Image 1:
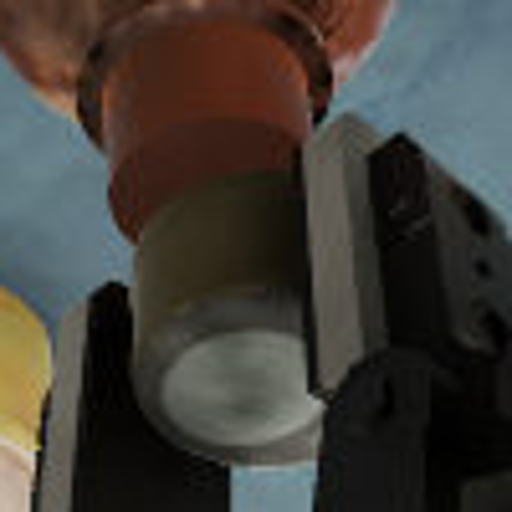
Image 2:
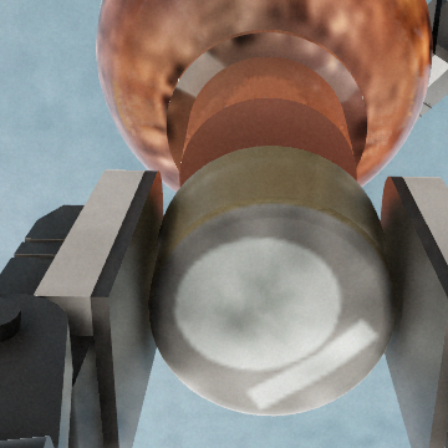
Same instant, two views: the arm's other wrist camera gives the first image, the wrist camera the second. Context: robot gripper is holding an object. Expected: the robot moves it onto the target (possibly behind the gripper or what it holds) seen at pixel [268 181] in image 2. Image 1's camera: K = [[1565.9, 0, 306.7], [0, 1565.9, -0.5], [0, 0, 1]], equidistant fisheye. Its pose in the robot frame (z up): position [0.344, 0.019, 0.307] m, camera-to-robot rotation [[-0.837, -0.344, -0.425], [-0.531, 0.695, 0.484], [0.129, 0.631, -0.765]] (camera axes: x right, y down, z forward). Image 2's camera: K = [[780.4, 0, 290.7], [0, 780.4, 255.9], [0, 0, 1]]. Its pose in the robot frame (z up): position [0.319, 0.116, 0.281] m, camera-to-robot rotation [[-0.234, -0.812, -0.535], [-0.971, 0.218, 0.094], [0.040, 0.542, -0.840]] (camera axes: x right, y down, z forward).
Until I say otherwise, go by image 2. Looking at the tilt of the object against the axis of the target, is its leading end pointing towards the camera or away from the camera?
Away

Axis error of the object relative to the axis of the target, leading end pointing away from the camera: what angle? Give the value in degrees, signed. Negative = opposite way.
7.4

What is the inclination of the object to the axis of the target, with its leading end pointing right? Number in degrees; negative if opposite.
-0.2

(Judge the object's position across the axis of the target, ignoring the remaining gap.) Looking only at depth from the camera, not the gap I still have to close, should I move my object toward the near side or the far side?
Toward the near side.

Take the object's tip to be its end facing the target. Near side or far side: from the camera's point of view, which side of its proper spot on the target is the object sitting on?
Far side
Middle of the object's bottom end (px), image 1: (266, 271)
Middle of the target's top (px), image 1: (216, 195)
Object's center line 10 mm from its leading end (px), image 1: (268, 334)
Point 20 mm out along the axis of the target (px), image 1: (233, 330)
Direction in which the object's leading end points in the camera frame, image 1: [-0.04, -0.56, 0.83]
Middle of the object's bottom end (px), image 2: (271, 253)
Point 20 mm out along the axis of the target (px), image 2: (271, 259)
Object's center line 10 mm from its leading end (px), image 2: (272, 287)
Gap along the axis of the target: 8.2 mm
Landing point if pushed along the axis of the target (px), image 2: (270, 223)
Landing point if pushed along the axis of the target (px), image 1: (258, 219)

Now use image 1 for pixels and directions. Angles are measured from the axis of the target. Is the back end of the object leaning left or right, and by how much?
Left, 4.7°

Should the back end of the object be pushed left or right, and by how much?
Right, 4.7°

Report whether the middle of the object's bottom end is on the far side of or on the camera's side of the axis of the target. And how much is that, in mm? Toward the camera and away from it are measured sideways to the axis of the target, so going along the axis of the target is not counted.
5.0 mm to the far side

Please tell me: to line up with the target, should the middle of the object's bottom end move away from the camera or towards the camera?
Towards
